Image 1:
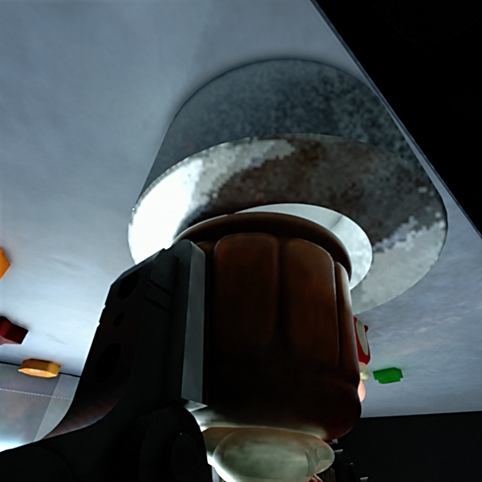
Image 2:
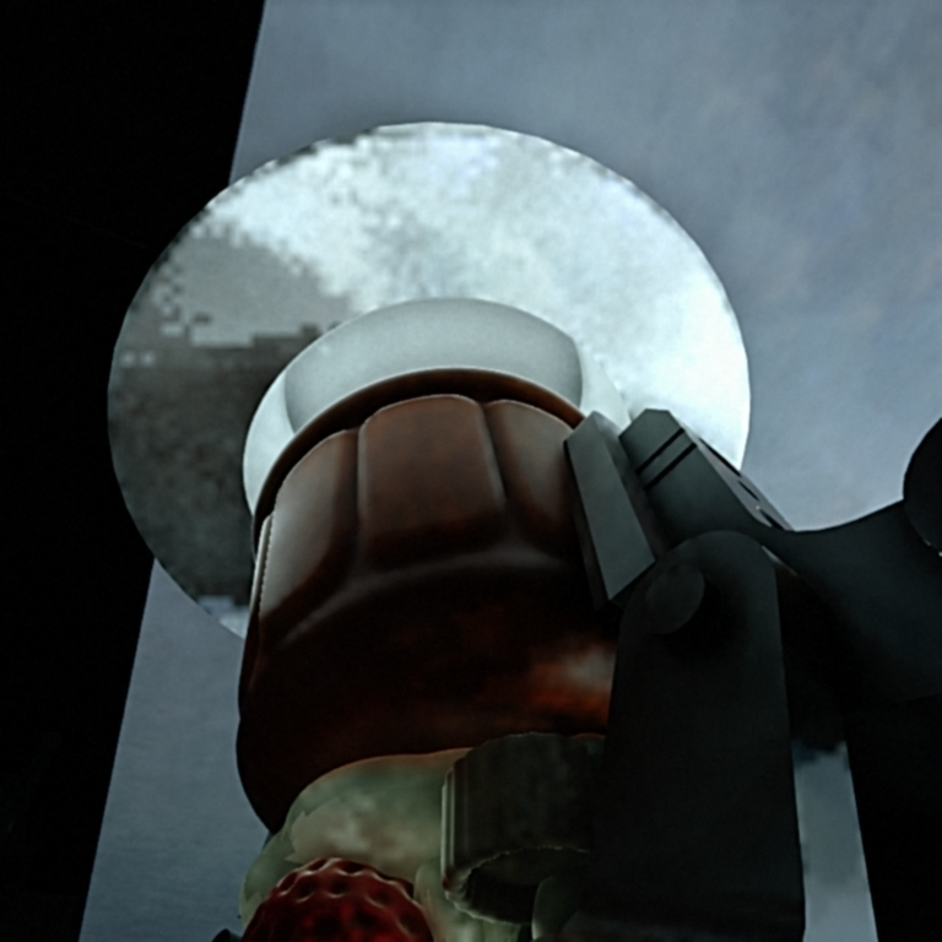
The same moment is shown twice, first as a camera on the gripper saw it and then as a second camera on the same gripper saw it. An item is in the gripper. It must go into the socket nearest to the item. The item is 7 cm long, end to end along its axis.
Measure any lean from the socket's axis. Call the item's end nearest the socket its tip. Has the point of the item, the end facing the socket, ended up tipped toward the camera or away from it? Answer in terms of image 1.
Toward the camera
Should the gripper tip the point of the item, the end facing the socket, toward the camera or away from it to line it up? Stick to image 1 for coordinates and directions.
Away from it
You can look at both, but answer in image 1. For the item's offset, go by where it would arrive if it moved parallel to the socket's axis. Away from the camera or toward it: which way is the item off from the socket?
toward
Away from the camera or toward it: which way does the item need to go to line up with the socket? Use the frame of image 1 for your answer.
away
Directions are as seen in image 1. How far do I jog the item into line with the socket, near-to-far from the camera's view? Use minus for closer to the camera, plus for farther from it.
+3.0 mm
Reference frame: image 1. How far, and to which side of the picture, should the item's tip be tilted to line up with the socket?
2° to the left
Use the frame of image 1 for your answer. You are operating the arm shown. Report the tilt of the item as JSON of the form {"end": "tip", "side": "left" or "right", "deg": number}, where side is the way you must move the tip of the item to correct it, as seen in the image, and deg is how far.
{"end": "tip", "side": "left", "deg": 2}
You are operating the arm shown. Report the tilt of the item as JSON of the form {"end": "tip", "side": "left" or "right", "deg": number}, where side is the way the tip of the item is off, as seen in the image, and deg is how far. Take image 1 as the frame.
{"end": "tip", "side": "right", "deg": 2}
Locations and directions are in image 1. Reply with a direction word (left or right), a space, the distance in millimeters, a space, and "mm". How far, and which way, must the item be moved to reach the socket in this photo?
right 7.1 mm
